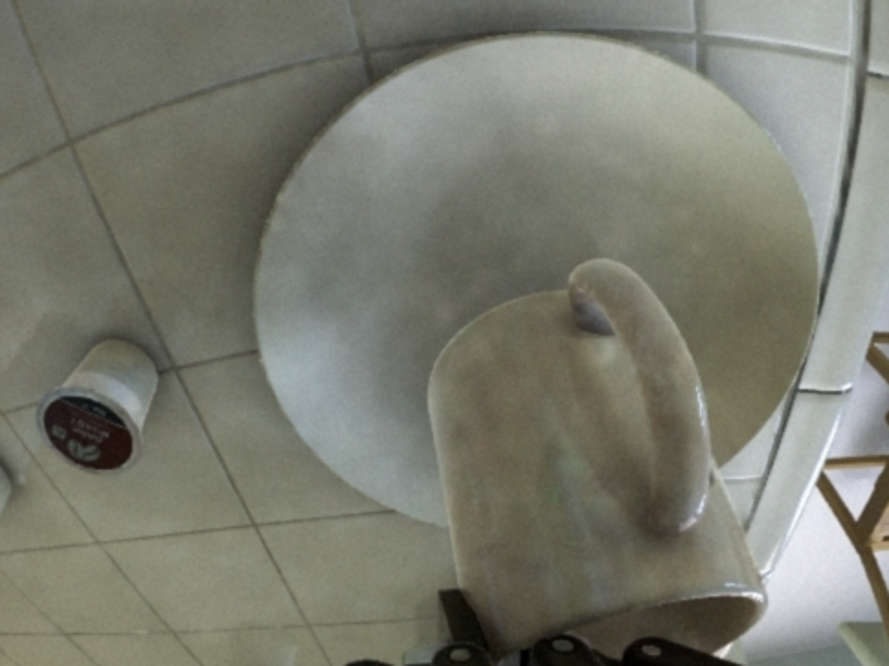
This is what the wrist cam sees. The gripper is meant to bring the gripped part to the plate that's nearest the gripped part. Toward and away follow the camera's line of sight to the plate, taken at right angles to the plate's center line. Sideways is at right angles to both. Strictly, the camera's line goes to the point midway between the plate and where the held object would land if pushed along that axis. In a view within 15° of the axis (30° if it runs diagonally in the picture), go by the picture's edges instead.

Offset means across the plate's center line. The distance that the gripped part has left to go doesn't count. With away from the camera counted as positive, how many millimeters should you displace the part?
-3 mm
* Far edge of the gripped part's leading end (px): [561, 443]
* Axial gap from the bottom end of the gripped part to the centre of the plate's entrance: 14 mm
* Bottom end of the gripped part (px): [543, 379]
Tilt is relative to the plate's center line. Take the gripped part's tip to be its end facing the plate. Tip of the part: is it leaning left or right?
Left.
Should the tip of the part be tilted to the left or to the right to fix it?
The tip should be tilted to the right.
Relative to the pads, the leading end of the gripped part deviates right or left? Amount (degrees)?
Left, 2°
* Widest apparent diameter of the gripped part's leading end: 228 px
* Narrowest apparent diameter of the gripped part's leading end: 154 px
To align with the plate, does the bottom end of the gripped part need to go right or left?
Right
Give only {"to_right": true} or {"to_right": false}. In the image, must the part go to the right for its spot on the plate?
{"to_right": true}
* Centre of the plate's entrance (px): [555, 343]
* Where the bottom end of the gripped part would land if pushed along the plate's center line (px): [536, 356]
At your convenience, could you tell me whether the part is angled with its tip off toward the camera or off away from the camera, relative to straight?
Toward
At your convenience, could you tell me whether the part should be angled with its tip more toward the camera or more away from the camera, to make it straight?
Away
